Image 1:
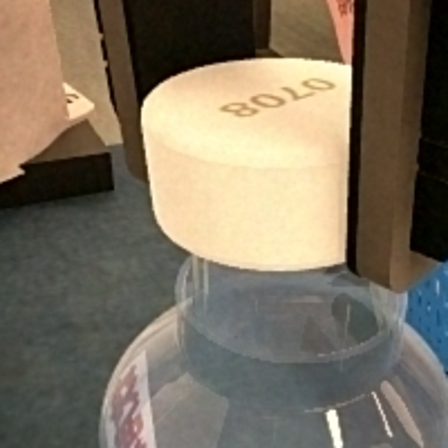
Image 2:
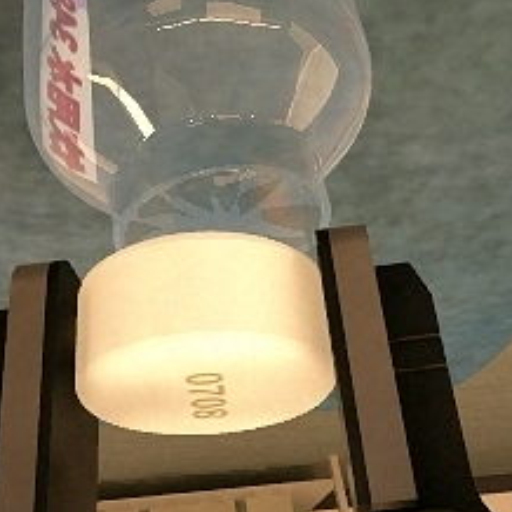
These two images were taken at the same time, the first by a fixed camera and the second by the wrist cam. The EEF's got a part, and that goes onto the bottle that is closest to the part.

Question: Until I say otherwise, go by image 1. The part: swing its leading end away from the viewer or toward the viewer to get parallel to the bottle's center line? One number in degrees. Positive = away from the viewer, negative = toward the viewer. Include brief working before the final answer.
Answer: If it were straight, the part would be seen about 59° from end-on
It's seen about 62° from end-on
Its rear end leans 62 - 59 = 3° away from the viewer, so its leading end points toward the viewer
Answer: 3
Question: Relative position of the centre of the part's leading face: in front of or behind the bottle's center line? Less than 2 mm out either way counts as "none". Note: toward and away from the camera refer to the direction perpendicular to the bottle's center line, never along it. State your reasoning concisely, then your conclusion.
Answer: Image 1: leading end at (284, 207), bottle at (297, 241)
Image 2: leading end at (201, 289), bottle at (231, 274)
Let g be the gap along the axis, d the offset away from image 1's camera, and s the offset to the right in image 1
s ≈ -2.2 mm
In image 1 it looks 4.7 mm out along the axis: 0.84 g + 0.55 d + 0.01 s = 4.7
In image 2 it looks 1.4 mm out along the axis: 0.87 g - 0.36 d - 0.32 s = 1.4
Solving: g = 2.7 mm, d = 4.5 mm
Answer: behind
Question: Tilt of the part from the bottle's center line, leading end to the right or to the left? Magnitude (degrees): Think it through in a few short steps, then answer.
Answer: Leading end at (284, 207)
10 mm back along its center line: (282, 142)
If it were straight, that would be at (288, 144)
The difference has a component of 5.9 px to the left
At about 7.39 px/mm, that's 5.9 / 7.39 = 0.8 mm
Its rear end leans asin(0.8 / 10) = 5° that way, so its leading end points to the right
Answer: right, 5 degrees
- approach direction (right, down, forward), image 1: [-0.12, 0.80, 0.58]
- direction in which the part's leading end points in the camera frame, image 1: [-0.04, 0.83, 0.56]
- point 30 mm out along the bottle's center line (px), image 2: (265, 471)
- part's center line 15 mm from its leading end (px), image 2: (206, 386)
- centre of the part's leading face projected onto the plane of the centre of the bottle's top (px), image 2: (199, 274)
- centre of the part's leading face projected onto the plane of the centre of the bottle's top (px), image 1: (283, 223)
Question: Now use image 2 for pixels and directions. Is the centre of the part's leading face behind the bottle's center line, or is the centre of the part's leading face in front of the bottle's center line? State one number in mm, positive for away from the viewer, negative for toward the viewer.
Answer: -1.8
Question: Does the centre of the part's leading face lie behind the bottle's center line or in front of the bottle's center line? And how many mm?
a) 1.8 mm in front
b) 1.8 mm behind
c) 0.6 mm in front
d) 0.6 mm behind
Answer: a
